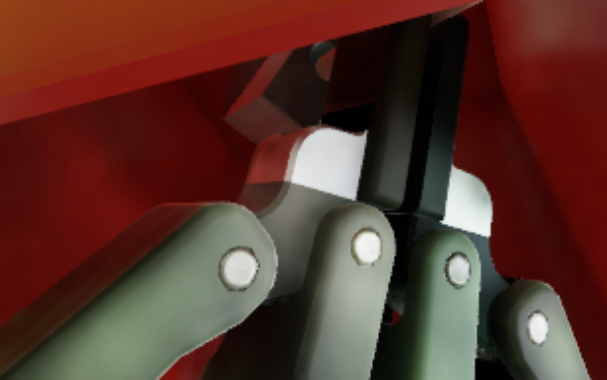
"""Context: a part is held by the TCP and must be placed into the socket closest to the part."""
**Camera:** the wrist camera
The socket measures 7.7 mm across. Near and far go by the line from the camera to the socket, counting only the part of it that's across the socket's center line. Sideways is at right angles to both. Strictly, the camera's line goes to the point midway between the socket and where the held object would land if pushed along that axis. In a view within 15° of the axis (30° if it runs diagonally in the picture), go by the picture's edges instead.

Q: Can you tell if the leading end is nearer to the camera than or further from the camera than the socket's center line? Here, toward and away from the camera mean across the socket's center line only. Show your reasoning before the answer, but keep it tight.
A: Leading end at [323, 70], socket at [325, 57]
Gap along the axis ≈ 2.2 mm
Pushed straight in, it lands at [320, 72]
Its miss has a component of 12.1 px nearer to the camera
Scale that way ≈ 3.83 px/mm
Offset = 12.1 / 3.83 = 3.2 mm
=> Nearer
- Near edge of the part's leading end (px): [315, 75]
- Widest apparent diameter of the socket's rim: 33 px
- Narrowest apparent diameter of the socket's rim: 29 px
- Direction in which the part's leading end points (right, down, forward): [-0.55, 0.31, 0.77]
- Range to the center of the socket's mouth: 13.6 cm
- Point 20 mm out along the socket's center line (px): [363, 33]
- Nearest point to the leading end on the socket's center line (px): [328, 54]
